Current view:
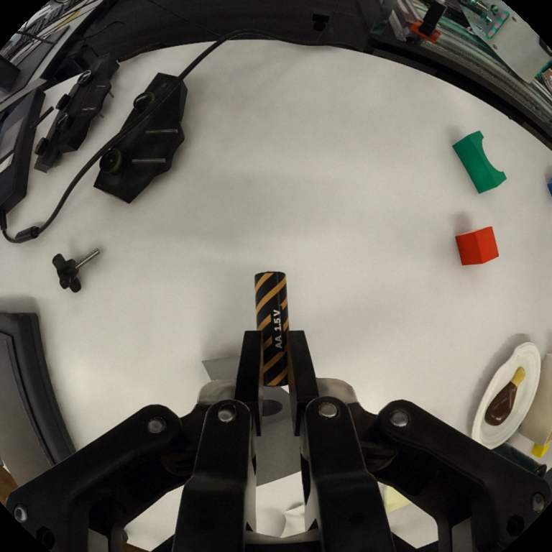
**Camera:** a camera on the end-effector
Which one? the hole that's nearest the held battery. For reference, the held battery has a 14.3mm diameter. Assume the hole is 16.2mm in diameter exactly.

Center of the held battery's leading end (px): (276, 383)
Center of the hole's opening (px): (265, 407)
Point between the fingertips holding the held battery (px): (274, 348)
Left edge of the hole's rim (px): (247, 408)
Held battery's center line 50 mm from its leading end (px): (269, 271)
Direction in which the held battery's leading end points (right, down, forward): [0.06, 0.98, -0.19]
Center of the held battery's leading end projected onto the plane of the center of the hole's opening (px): (277, 409)
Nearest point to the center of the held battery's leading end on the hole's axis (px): (263, 382)

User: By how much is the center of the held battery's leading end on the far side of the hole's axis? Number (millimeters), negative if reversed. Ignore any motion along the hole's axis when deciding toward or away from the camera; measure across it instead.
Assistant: -2.5

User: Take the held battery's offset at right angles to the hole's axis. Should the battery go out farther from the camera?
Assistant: Yes

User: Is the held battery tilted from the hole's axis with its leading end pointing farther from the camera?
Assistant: No
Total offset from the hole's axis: 6.2 mm
